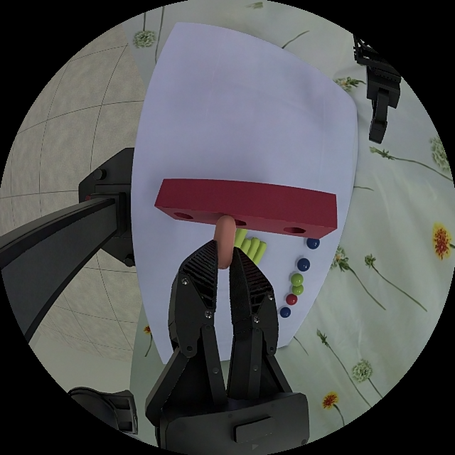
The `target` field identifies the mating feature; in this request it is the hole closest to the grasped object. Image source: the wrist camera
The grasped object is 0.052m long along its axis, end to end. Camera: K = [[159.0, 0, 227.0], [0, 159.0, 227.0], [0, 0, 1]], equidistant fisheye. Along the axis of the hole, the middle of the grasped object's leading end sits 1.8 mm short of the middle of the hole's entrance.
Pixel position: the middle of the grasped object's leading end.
(227, 218)
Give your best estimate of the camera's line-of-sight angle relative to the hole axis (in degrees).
75 deg
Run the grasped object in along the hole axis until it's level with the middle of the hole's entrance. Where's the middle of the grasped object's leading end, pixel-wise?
(227, 217)
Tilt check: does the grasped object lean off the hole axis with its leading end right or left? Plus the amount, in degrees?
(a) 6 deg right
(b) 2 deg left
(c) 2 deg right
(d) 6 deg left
b
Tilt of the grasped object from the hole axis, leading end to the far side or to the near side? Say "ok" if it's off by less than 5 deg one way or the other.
Far side
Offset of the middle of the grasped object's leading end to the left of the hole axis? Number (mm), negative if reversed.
9.3
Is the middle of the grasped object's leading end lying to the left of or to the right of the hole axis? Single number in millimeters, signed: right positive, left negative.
-9.3
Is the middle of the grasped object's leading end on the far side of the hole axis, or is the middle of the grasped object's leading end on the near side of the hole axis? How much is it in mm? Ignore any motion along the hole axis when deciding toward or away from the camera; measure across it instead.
Hard to tell from this view: somewhere between 26.0 mm to the near side and 7.0 mm to the near side. I'd look again from closer, or from another side.
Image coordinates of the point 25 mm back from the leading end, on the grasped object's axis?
(223, 240)
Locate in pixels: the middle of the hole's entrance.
(235, 222)
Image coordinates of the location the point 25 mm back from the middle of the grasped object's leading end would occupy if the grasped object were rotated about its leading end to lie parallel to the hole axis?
(222, 242)
